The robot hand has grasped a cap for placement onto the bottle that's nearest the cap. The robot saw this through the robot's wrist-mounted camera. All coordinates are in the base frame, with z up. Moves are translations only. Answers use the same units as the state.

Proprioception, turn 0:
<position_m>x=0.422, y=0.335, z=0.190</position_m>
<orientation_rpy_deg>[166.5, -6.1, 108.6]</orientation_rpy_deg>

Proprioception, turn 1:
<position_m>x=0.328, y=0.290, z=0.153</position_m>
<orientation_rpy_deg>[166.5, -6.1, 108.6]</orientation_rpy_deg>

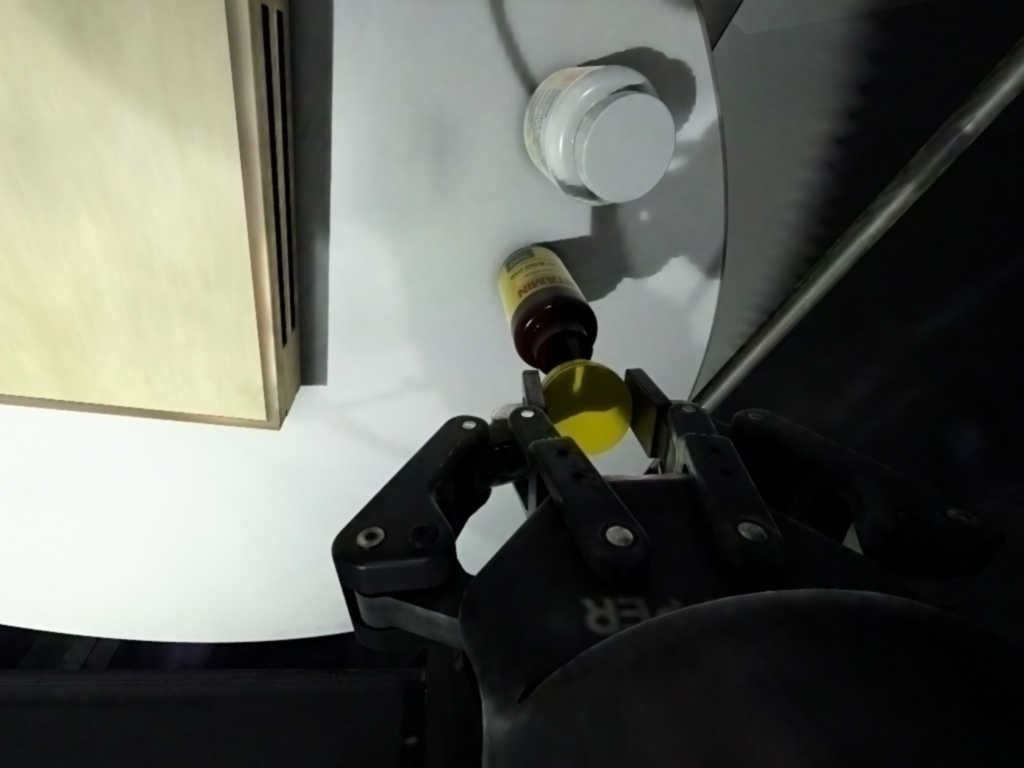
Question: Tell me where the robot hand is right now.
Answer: x=0.328, y=0.290, z=0.153
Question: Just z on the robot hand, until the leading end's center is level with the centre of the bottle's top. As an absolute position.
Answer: x=0.328, y=0.290, z=0.105
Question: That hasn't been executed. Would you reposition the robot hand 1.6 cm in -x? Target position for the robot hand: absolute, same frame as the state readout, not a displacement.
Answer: x=0.312, y=0.290, z=0.153
